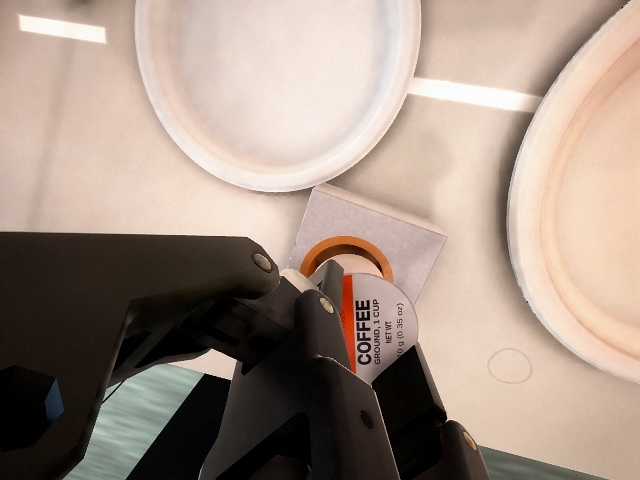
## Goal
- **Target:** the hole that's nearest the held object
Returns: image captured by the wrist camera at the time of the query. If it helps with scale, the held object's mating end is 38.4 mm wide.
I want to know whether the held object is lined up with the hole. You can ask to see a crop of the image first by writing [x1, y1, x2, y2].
[230, 200, 410, 380]
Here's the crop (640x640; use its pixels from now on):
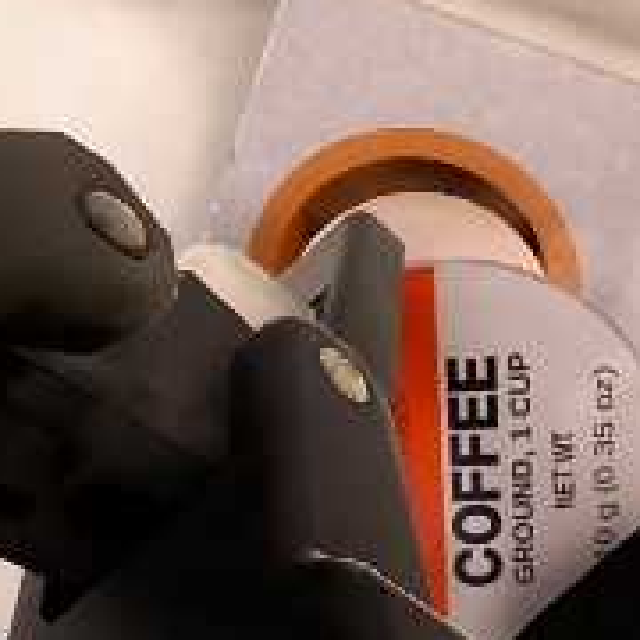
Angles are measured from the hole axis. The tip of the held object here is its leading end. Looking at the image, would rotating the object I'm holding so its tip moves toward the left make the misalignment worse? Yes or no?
Yes
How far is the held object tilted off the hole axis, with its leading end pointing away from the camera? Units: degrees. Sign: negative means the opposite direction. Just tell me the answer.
+6
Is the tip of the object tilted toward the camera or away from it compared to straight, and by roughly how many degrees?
Away from the camera, 6°
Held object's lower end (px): (415, 319)
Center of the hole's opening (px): (409, 289)
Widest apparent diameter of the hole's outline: 277 px
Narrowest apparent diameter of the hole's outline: 253 px
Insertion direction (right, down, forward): [0.15, -0.27, 0.95]
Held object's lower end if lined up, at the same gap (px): (403, 319)
